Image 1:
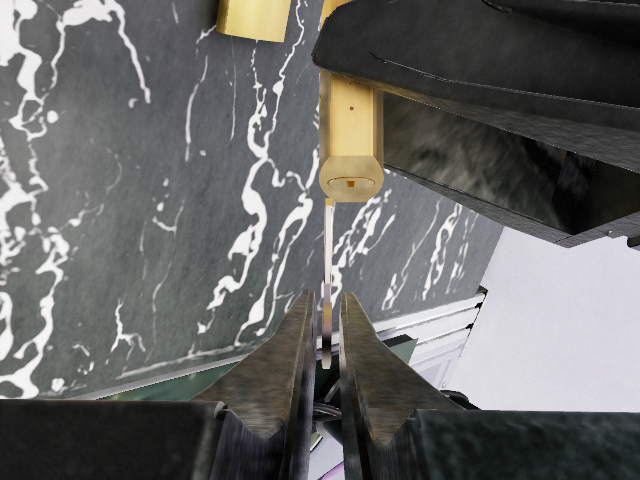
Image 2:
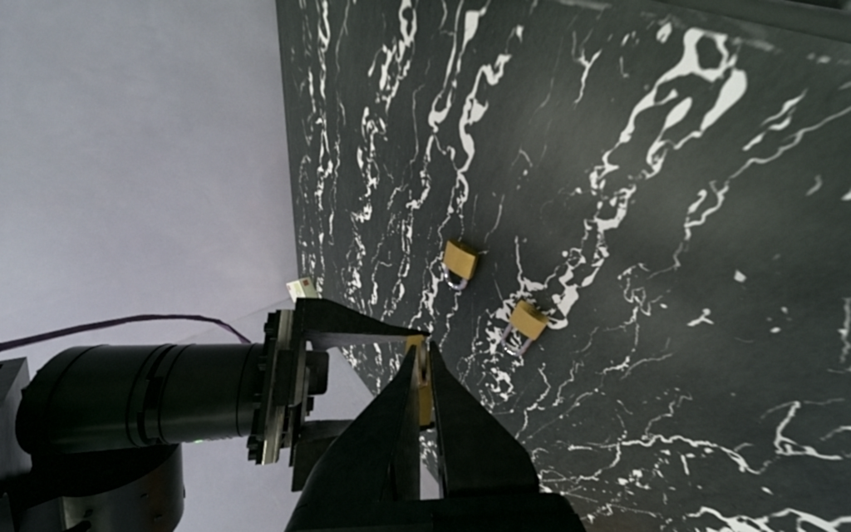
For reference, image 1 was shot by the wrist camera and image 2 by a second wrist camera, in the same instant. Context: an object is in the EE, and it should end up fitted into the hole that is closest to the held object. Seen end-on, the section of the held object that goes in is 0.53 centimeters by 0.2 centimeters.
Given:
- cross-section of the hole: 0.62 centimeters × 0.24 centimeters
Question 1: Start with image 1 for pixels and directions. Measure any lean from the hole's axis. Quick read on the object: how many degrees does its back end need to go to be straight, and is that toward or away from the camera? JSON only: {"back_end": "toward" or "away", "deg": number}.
{"back_end": "toward", "deg": 9}

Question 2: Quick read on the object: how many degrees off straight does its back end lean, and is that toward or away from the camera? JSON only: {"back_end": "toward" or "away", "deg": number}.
{"back_end": "away", "deg": 9}

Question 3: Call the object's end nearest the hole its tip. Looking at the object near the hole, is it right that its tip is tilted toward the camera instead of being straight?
Yes

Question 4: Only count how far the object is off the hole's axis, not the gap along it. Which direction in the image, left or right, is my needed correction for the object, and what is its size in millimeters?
Right, 5 mm

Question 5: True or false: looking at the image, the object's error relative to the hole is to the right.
False
